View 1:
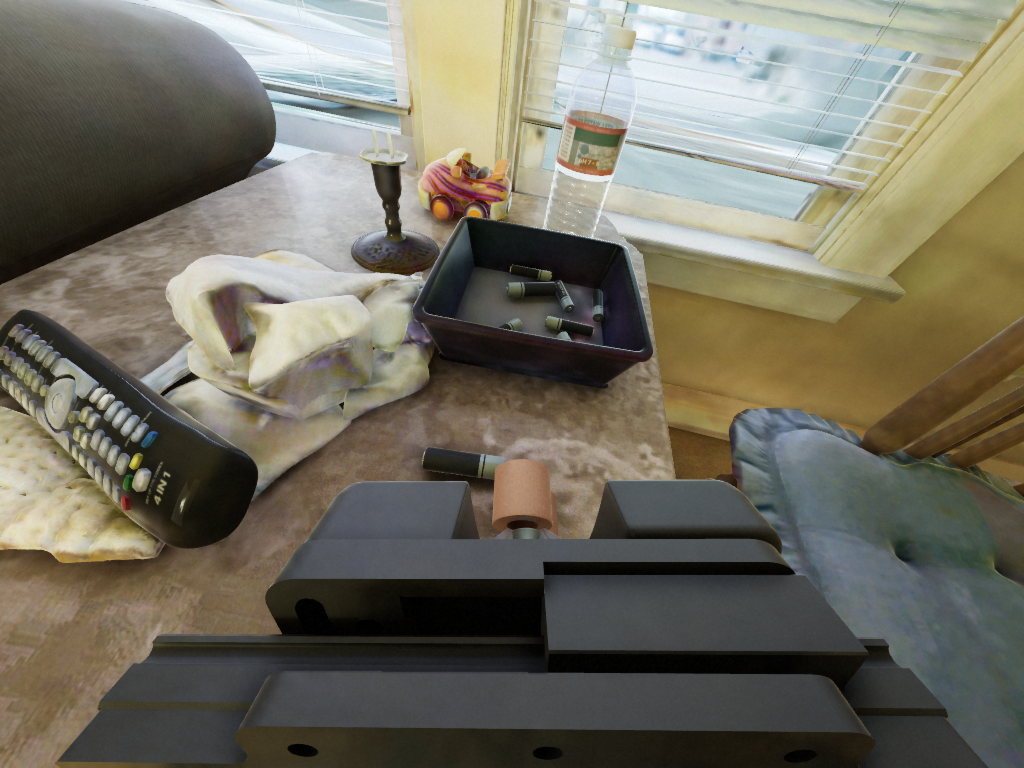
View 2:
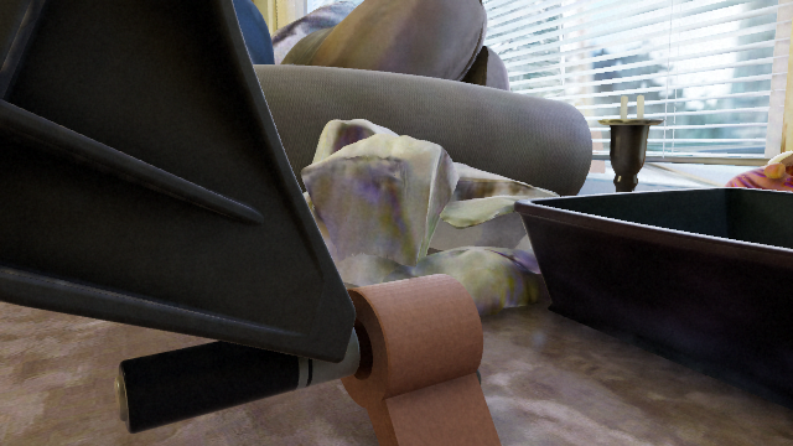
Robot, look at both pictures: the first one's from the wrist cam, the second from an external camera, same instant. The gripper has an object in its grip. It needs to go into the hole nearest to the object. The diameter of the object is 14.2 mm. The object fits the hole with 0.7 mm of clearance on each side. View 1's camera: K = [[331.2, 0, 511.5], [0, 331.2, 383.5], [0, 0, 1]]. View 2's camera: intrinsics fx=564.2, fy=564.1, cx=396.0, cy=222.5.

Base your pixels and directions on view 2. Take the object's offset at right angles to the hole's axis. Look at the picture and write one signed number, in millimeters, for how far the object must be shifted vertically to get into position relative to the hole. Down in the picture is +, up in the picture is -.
+1 mm

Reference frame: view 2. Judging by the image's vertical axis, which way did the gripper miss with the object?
Up

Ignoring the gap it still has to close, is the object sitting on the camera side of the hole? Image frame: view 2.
Yes

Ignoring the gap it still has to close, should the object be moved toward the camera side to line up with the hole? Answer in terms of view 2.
No

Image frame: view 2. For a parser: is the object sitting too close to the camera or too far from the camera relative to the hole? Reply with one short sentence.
It is too close to the camera.
